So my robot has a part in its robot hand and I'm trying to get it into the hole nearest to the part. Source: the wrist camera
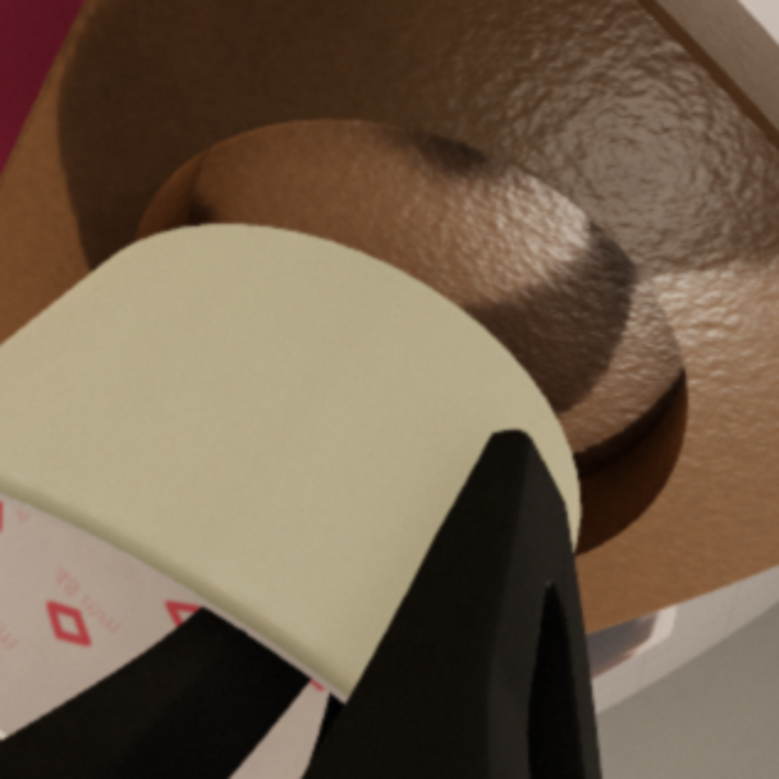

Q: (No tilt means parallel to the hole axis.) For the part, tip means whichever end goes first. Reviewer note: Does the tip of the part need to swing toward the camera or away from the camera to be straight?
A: The tip needs to swing 6.3° toward the camera.
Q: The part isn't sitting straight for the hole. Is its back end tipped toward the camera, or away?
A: Toward
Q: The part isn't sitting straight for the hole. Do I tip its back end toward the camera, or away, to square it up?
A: Away
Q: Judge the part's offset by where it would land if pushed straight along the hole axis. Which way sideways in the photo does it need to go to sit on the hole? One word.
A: right
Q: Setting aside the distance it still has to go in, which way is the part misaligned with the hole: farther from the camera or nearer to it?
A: Farther
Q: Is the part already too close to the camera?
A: No
